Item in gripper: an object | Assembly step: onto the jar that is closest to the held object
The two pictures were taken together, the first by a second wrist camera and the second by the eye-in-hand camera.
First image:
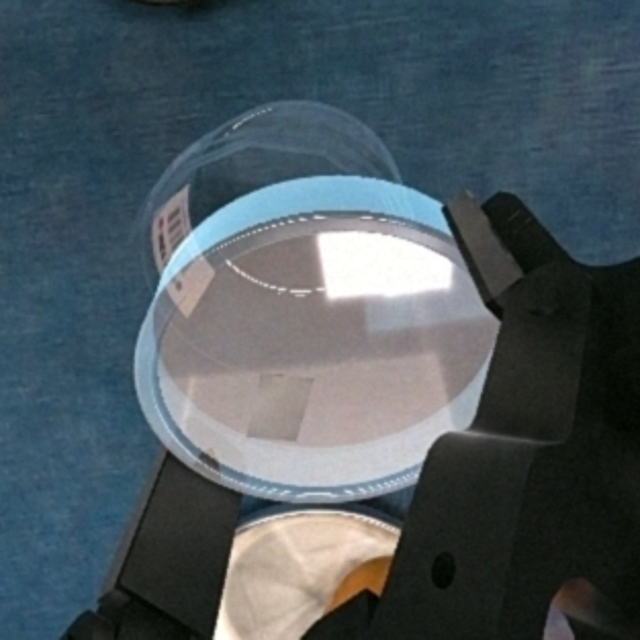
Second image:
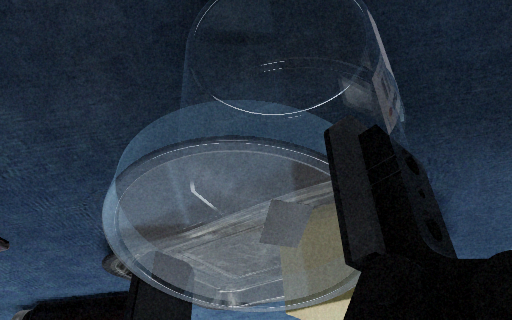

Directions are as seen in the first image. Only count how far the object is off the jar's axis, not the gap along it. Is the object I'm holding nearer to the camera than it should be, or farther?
It's farther than it should be.
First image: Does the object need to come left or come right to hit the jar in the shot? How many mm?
Left, 17.7 mm
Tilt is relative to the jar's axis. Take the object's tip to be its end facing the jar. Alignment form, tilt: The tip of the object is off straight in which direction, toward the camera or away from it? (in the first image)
The tip is off straight by 10° toward the camera.
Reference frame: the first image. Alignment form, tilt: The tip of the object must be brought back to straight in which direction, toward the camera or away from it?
The tip must be brought back 10° away from the camera.
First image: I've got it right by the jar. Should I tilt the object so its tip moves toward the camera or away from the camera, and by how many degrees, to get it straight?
Tip away from the camera, 10°
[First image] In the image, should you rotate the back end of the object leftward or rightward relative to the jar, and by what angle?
Leftward, 7°
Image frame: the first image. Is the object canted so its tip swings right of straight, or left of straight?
Left
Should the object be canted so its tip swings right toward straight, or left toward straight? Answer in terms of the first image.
Right
